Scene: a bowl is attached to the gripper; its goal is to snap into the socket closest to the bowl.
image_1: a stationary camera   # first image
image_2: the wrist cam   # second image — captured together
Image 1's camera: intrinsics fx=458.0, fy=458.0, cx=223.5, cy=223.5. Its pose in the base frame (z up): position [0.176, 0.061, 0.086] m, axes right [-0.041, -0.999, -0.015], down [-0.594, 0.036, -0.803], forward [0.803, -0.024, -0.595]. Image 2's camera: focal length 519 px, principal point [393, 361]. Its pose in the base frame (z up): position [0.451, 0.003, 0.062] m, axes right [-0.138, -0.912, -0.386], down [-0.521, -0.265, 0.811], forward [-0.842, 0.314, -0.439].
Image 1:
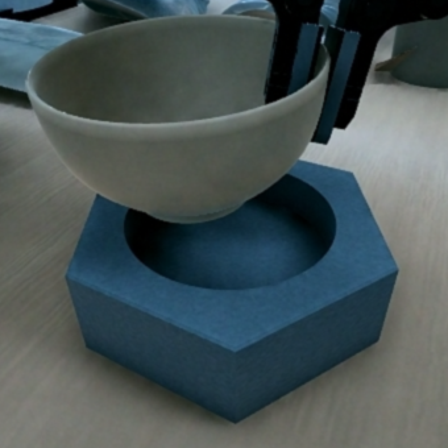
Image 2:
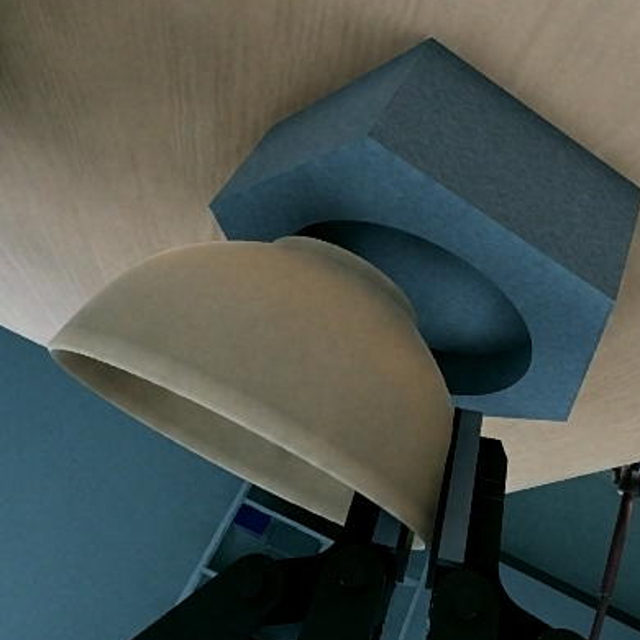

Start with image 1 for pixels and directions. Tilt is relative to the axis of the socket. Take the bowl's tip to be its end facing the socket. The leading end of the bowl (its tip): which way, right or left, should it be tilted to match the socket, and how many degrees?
Left, 2°

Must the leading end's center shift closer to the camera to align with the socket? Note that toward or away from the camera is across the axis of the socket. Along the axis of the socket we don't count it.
Yes

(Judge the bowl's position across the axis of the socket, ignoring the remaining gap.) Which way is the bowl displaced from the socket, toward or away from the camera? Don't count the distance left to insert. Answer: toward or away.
away

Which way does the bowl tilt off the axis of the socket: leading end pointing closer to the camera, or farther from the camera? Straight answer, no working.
Farther

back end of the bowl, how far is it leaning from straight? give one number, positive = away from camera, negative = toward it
-3°
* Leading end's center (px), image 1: [193, 186]
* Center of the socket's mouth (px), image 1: [229, 215]
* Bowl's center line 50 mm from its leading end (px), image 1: [179, 65]
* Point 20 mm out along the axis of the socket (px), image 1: [229, 171]
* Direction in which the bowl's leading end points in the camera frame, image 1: [0.05, 0.77, 0.63]
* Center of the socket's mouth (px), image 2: [399, 322]
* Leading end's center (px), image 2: [341, 296]
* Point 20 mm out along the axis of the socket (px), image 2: [373, 376]
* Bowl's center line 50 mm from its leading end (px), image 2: [251, 450]
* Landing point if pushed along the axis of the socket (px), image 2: [349, 282]
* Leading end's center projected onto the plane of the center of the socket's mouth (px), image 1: [194, 196]

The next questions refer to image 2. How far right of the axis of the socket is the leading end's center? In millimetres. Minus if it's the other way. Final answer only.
-19

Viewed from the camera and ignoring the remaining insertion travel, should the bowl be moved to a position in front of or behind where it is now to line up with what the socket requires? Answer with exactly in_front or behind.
behind

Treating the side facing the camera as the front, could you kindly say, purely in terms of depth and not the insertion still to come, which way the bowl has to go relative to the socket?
Toward the back
